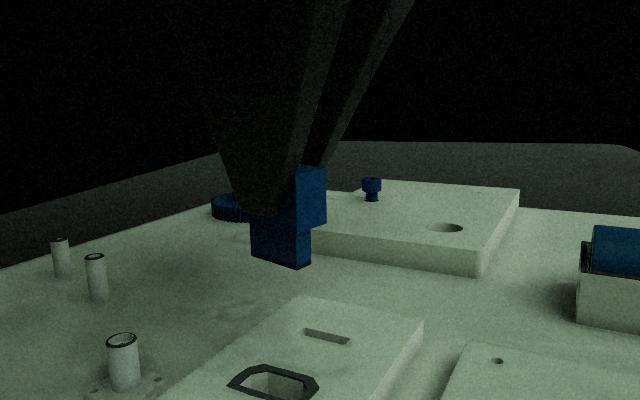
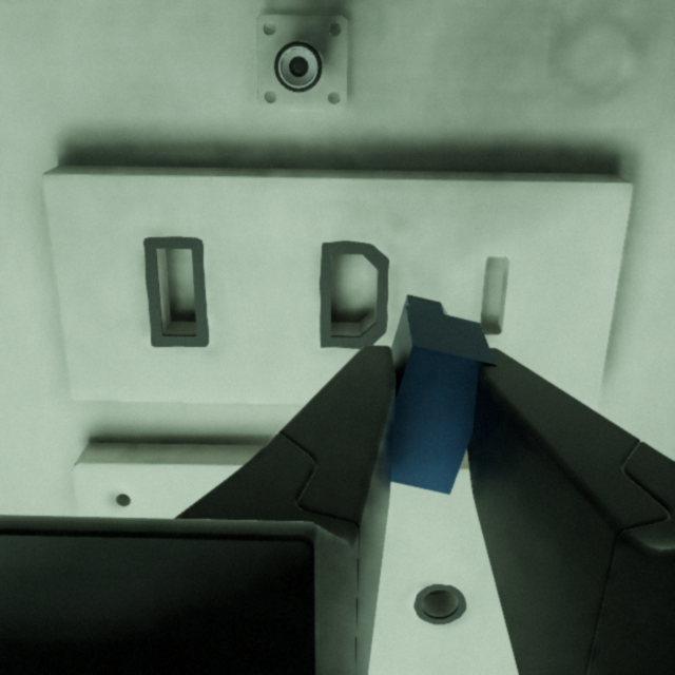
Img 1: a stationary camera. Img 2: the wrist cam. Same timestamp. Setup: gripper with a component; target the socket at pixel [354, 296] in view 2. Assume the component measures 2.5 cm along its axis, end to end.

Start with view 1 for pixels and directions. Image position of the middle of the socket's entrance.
(275, 383)

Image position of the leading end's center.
(284, 258)

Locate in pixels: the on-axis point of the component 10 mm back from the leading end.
(283, 223)

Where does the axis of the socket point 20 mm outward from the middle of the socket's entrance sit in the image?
(272, 314)

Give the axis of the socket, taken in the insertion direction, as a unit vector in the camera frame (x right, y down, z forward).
[0.02, 0.98, 0.22]

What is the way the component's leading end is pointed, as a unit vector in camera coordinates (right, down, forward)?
[0.02, 0.97, 0.24]

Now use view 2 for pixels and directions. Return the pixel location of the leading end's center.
(418, 348)

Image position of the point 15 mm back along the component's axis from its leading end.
(425, 388)

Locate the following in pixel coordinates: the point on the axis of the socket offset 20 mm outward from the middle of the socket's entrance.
(355, 333)

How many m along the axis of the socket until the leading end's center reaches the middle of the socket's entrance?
0.0317 m

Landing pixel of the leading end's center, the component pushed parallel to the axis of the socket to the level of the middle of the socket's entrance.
(404, 287)

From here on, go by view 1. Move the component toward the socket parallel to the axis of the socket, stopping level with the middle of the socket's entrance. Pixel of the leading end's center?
(288, 362)

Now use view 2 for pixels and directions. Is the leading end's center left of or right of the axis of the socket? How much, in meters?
0.0105 m right

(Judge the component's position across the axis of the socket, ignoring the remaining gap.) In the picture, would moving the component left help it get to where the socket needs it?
Yes

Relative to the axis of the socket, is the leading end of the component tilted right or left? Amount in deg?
1° right

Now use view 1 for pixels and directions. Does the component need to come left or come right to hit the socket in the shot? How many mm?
Left, 3.8 mm
